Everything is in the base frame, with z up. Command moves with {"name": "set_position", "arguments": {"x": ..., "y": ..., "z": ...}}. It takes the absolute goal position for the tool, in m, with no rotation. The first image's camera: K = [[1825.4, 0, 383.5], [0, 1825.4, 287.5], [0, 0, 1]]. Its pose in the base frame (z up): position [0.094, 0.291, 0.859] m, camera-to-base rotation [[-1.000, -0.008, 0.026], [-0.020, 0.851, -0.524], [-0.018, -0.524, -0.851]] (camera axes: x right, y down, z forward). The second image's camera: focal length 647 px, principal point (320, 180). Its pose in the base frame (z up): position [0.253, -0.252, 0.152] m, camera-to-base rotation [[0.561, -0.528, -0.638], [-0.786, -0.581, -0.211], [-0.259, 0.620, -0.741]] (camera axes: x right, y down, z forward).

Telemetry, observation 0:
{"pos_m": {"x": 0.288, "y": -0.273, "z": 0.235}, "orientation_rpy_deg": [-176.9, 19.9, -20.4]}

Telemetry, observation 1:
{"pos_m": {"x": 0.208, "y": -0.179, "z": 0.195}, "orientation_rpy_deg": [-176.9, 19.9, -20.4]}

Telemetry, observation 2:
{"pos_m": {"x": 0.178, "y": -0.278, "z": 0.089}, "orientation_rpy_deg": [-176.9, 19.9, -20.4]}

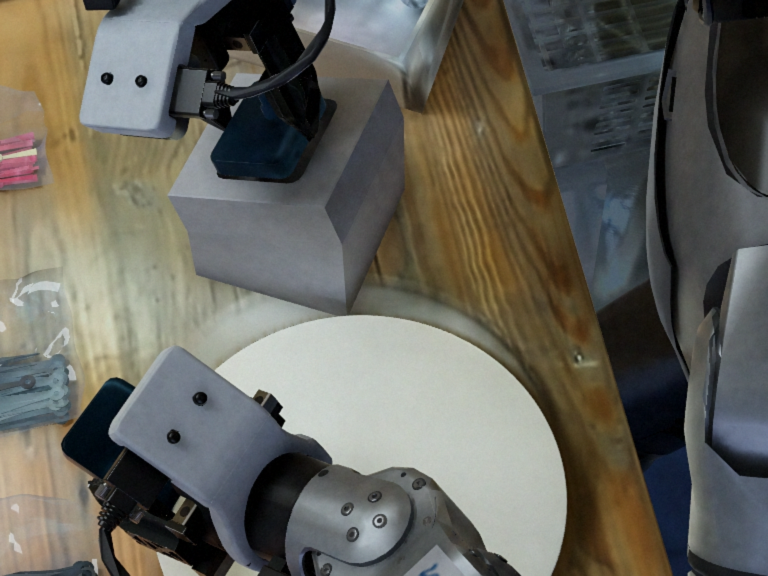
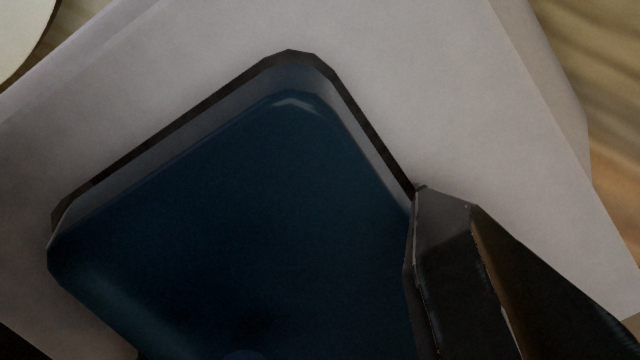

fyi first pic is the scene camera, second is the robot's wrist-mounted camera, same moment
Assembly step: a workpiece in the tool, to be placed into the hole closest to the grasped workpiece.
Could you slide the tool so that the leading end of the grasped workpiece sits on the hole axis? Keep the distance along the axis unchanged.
{"name": "set_position", "arguments": {"x": 0.176, "y": -0.280, "z": 0.089}}
